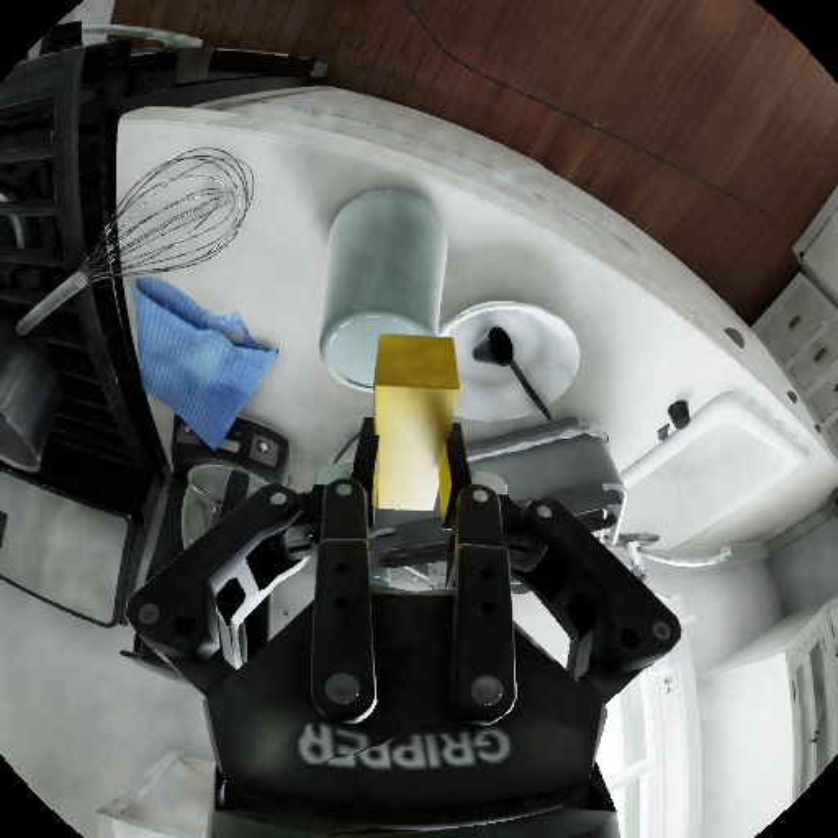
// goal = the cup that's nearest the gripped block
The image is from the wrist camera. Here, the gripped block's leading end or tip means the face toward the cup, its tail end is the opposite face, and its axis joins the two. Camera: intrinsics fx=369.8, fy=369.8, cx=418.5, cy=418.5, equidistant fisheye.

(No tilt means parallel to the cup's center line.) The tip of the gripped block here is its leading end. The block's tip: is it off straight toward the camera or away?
Away, by 3°.
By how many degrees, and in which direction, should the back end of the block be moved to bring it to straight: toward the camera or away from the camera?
3°, away from the camera
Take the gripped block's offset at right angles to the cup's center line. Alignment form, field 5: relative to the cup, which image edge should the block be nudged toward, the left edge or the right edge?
Left edge
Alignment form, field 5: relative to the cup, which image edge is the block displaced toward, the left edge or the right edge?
Right edge
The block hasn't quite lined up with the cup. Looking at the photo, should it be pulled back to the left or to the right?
It should be pulled back to the left.
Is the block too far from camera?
Yes
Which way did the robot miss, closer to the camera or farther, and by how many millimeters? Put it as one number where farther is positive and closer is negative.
+3 mm
